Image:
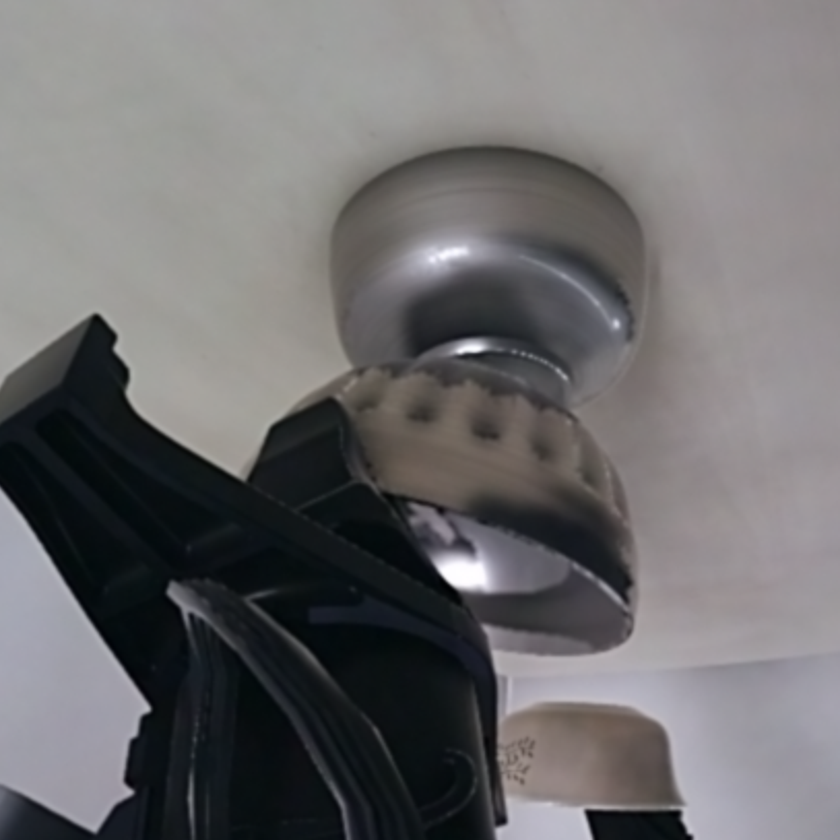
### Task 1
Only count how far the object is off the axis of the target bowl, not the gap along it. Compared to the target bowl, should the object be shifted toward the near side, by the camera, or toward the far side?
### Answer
Toward the far side, 18.2 mm.

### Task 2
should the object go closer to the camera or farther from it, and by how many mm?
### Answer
farther from the camera, 18.2 mm

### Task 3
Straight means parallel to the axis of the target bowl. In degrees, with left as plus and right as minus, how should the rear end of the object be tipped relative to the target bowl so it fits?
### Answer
-13°

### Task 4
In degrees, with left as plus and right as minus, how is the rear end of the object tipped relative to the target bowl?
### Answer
+13°

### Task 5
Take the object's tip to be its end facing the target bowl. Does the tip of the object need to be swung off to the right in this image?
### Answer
No.

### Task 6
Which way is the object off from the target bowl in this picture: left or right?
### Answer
left
